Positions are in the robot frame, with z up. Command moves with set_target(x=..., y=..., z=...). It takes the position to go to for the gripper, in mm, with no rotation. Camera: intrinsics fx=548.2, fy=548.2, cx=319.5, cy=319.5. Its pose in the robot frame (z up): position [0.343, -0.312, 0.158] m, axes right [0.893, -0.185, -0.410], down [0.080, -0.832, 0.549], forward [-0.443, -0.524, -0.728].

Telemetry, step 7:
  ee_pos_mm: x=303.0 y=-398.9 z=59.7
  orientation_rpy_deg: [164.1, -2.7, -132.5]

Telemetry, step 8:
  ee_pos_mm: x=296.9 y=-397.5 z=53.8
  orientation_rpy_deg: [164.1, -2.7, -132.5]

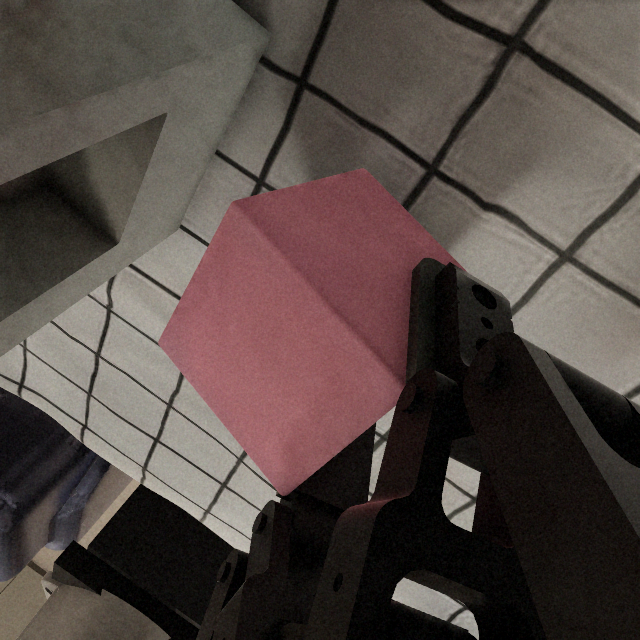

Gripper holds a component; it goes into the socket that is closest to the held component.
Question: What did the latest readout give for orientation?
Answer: [164.1, -2.7, -132.5]

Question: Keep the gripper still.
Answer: set_target(x=296.9, y=-397.5, z=53.8)

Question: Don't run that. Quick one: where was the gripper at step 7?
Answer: x=303.0 y=-398.9 z=59.7

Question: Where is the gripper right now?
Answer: x=296.9 y=-397.5 z=53.8
